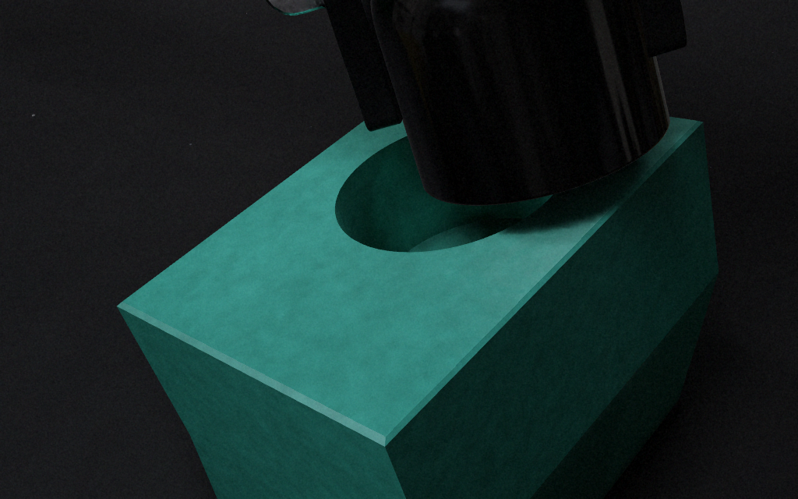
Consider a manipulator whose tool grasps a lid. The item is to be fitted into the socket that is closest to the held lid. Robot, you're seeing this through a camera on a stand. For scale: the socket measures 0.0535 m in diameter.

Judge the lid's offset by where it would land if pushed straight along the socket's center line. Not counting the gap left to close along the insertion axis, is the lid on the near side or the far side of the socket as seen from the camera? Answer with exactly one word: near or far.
near
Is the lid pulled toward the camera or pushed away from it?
pulled
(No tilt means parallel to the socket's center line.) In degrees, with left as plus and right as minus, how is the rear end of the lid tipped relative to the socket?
+2°
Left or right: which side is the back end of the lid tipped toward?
Left
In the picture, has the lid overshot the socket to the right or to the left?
It has overshot to the right.
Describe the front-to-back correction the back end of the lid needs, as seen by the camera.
Leaning toward the camera
